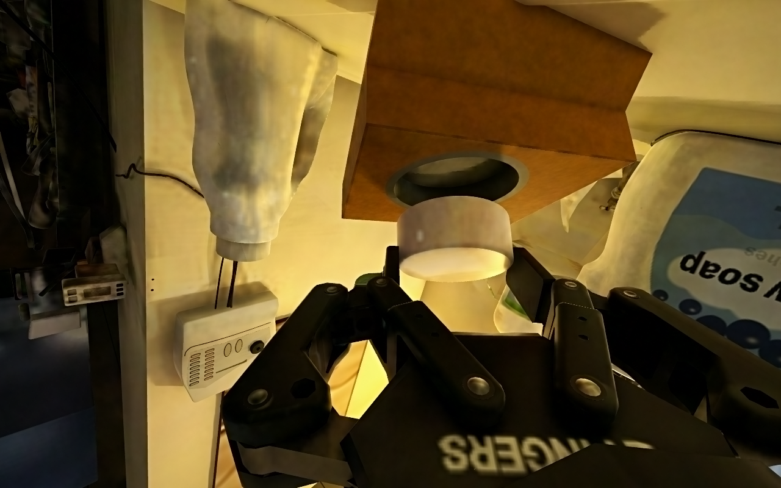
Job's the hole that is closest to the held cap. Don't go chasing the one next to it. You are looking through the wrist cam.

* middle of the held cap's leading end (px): [451, 223]
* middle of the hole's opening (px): [454, 188]
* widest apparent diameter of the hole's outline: 125 px
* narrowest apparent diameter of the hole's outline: 52 px
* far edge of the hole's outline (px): [455, 209]
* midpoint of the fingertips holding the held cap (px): [451, 259]
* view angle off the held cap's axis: 64 deg
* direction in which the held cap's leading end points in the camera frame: [0.02, -0.92, 0.39]
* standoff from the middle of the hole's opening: 15 mm
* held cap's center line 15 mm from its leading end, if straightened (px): [452, 248]
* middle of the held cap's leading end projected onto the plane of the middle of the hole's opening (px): [449, 197]

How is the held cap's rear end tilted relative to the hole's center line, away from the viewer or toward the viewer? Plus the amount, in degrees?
toward, 8 deg

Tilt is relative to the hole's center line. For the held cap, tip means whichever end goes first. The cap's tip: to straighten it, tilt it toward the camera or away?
Toward, by 8°.

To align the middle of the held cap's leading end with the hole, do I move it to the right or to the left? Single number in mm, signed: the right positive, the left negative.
3

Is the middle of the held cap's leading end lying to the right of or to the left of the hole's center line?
left

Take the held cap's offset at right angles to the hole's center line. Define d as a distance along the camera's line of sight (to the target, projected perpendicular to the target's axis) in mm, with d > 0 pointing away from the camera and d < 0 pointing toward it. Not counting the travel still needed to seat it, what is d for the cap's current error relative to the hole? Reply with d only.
12

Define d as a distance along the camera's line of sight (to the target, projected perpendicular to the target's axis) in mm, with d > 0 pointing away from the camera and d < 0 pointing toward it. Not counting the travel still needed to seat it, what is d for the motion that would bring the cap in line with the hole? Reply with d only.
-12
